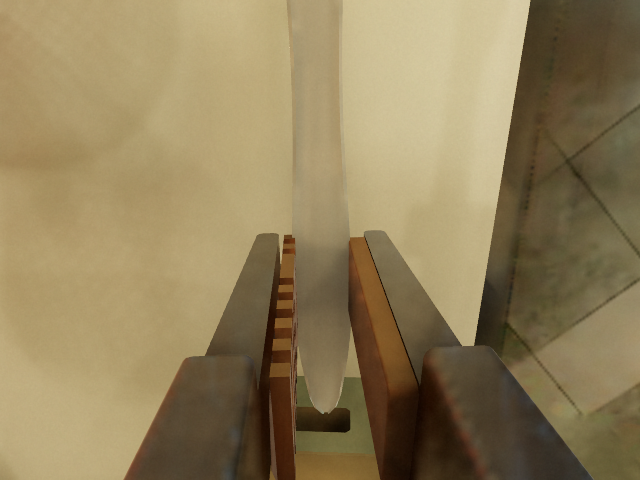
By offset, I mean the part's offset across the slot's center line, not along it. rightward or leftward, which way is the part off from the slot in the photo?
rightward

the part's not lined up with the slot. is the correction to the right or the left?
to the left

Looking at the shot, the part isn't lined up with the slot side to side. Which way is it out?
Right

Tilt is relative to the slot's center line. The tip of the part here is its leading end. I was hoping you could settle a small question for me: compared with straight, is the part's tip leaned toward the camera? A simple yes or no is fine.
Yes

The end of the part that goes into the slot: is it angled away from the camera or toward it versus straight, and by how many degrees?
Toward the camera, 5°

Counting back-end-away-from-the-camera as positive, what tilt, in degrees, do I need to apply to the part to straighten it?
-5 degrees

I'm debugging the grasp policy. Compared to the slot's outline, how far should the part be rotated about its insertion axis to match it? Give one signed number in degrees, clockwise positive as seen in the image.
8°

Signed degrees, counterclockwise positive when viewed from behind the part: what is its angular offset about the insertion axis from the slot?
+8

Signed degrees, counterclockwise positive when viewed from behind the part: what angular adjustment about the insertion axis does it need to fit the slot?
-8

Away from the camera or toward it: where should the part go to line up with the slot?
Away from it

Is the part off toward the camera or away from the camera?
toward the camera
